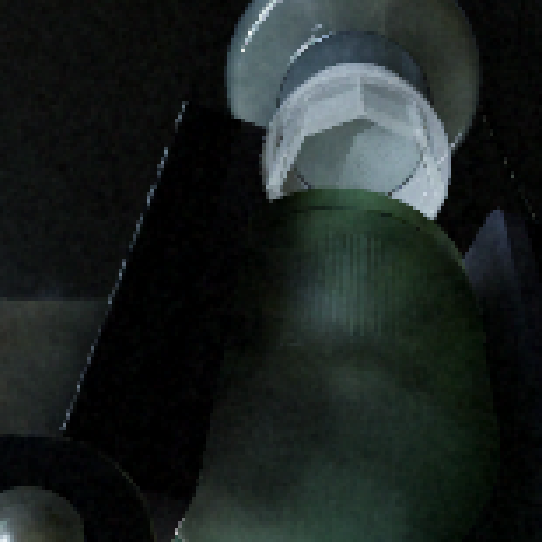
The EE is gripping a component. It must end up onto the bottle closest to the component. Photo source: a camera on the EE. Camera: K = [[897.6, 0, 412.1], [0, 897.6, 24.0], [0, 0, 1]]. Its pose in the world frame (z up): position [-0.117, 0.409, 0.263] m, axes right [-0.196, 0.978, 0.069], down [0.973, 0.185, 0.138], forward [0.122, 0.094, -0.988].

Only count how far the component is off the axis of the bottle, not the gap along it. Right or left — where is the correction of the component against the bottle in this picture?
Right
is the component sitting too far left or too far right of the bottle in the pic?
too far left
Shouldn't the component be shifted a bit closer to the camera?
Yes
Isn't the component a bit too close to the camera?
No
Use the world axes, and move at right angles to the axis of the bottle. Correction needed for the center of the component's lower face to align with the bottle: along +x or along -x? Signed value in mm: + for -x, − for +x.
3.7
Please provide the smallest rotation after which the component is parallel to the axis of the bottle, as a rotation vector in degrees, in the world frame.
[2, -13, 0]
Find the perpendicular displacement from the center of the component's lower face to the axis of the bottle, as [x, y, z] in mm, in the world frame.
[-3.7, 1.5, 0.0]
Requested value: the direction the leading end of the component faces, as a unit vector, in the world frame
[-0.22, -0.03, -0.97]
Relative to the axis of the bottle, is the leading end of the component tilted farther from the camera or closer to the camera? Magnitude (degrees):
13° closer
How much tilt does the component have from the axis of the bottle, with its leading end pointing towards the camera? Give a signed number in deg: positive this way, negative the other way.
13
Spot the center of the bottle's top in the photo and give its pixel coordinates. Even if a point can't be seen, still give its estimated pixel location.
(357, 191)
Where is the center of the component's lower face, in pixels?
(335, 303)
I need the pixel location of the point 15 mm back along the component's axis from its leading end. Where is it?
(330, 429)
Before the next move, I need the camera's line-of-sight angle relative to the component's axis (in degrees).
38
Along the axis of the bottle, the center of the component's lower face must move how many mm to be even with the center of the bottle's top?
21.9 mm
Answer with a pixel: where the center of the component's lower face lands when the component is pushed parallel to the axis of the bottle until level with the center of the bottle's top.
(338, 219)
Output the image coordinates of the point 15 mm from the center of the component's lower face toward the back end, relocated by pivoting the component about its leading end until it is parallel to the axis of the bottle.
(332, 391)
